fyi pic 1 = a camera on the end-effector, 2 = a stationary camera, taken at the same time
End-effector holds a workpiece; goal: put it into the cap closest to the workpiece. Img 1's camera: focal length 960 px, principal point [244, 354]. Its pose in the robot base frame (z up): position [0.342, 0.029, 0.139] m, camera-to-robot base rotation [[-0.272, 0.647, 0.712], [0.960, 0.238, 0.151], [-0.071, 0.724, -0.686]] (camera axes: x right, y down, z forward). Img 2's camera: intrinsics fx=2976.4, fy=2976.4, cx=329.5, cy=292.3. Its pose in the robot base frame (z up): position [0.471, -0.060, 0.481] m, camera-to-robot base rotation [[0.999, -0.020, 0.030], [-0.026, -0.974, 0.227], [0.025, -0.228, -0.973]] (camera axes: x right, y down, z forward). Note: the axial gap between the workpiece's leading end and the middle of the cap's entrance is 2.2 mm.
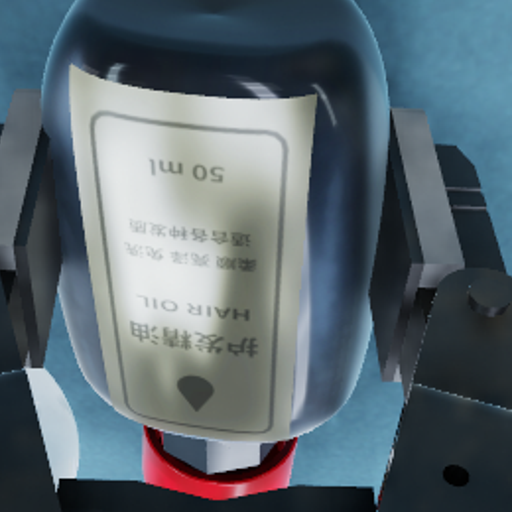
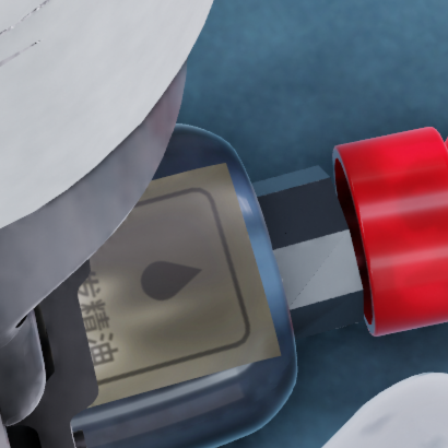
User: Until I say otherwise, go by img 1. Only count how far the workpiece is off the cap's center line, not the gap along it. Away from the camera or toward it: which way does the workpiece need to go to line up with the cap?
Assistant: away

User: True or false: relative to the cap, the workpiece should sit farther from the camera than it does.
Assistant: True

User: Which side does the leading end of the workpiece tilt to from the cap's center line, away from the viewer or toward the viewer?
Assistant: Away

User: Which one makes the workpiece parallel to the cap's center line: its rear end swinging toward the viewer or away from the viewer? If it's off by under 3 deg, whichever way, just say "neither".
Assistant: neither

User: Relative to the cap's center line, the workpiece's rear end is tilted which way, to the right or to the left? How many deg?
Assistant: Left, 4 deg

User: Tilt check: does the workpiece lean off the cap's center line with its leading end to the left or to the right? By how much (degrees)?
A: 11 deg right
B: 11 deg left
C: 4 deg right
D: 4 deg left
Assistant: C

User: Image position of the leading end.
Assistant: [220, 419]

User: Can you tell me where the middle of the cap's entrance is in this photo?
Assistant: [221, 419]

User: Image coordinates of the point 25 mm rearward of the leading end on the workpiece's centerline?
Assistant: [219, 335]

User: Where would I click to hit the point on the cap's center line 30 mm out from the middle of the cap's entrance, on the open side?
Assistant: [233, 314]

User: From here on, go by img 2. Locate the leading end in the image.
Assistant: [341, 242]

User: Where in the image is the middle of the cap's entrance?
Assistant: [353, 241]

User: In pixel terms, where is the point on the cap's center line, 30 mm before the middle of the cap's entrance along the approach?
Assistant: [170, 278]

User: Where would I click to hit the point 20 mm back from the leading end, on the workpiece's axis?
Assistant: [221, 275]

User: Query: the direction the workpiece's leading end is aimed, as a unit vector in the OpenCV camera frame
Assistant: [0.96, -0.26, 0.13]

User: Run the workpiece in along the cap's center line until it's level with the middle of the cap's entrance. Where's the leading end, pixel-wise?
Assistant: [354, 240]

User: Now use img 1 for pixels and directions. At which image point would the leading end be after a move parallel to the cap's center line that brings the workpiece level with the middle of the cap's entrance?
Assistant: [219, 426]

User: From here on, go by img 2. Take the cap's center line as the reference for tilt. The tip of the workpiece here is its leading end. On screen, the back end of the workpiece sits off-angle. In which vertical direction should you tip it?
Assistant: Up

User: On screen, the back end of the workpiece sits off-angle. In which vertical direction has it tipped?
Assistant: Down
